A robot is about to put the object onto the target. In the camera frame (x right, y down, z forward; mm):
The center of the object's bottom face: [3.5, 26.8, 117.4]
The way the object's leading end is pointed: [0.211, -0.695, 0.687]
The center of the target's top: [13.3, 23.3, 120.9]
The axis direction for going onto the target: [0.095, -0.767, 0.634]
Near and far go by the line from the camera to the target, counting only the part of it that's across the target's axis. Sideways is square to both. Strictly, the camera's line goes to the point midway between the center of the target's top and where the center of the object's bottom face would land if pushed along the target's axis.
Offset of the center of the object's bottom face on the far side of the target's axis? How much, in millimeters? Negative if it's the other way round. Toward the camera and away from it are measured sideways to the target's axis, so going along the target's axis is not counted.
-1
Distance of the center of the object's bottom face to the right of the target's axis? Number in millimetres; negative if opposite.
-9
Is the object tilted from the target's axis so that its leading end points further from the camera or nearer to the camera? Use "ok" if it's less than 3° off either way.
Further
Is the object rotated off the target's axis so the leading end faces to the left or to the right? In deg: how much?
Right, 7°
